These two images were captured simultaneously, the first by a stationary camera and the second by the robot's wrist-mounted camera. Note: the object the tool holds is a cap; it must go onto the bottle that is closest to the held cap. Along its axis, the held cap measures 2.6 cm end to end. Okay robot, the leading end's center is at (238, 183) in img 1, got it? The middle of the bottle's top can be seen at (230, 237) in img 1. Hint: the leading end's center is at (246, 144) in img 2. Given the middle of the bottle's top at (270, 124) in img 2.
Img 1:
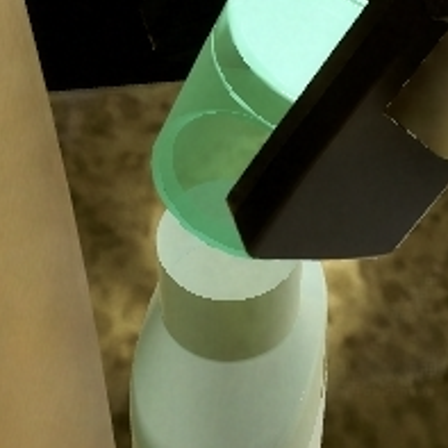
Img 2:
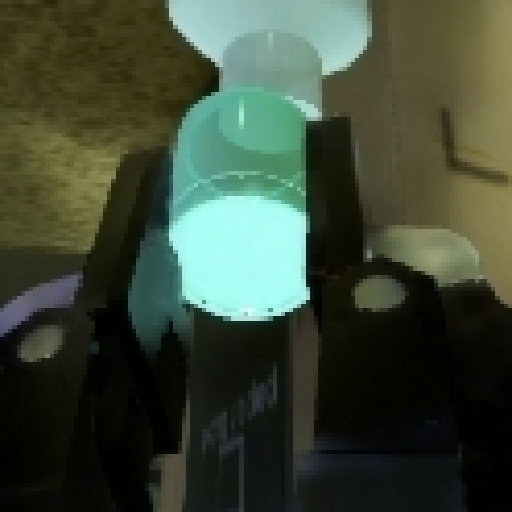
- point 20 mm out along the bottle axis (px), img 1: (230, 128)
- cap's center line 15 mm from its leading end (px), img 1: (286, 101)
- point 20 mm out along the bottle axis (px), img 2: (270, 238)
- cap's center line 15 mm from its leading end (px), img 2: (245, 207)
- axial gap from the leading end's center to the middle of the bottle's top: 0.0048 m
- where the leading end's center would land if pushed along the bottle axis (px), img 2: (246, 118)
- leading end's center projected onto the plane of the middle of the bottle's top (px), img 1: (238, 208)
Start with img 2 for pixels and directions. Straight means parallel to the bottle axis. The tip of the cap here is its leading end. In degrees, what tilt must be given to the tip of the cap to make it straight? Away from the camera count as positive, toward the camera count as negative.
-21°
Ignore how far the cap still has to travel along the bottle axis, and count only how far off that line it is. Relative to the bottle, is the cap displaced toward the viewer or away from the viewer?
Toward the viewer
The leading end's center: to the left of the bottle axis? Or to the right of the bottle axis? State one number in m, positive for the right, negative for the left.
-0.0041
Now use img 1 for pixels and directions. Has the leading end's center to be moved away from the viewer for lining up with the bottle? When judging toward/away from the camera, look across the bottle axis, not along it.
no
